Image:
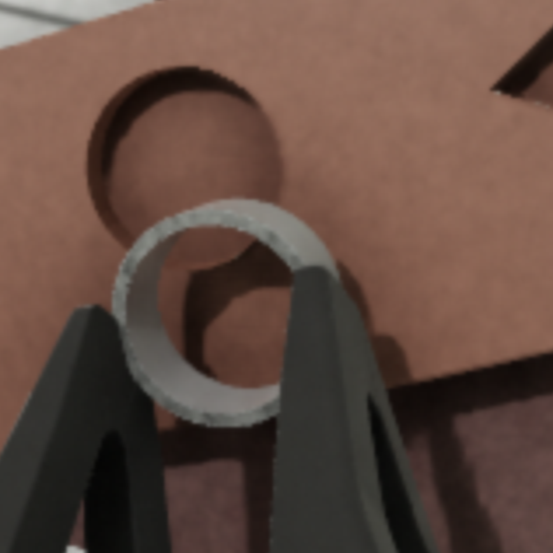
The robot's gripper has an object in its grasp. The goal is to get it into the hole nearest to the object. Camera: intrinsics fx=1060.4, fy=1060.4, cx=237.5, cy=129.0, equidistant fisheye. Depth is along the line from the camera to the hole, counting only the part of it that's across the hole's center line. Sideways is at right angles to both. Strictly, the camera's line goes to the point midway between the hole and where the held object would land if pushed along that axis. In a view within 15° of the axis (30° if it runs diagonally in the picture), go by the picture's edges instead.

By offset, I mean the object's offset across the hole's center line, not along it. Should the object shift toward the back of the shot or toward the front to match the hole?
Toward the back
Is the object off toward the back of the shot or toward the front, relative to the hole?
Toward the front
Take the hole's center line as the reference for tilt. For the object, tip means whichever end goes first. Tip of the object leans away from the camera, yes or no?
No
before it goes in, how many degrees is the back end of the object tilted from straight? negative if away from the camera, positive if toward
-4°
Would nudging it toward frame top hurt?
No
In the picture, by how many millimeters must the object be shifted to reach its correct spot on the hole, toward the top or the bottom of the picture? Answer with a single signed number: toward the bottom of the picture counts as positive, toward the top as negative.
-20 mm
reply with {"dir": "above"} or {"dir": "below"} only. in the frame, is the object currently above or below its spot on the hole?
{"dir": "below"}
